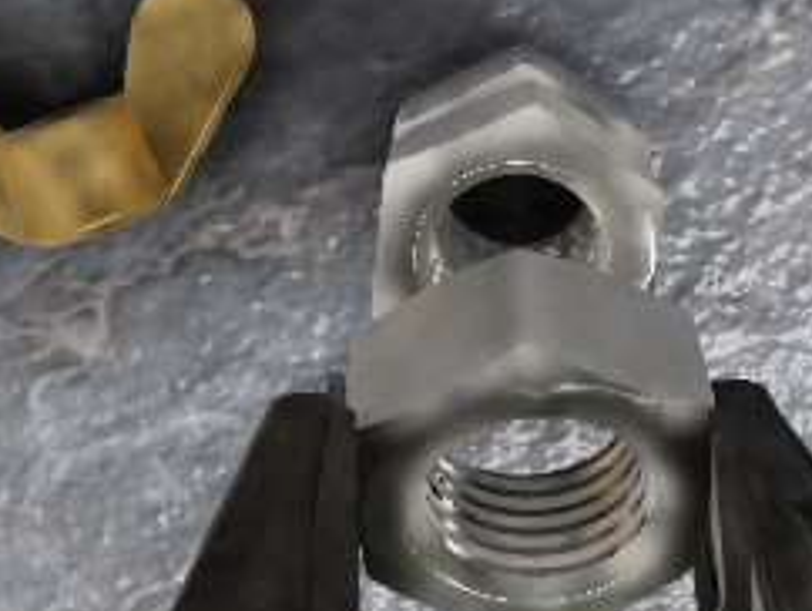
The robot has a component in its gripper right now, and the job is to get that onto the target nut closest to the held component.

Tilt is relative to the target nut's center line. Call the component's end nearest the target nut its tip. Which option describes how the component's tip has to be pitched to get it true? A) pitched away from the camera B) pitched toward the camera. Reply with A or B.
A
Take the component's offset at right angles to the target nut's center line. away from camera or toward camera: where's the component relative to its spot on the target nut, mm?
away from camera, 3.1 mm
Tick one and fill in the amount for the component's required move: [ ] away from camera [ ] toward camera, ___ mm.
Toward camera, 3.1 mm
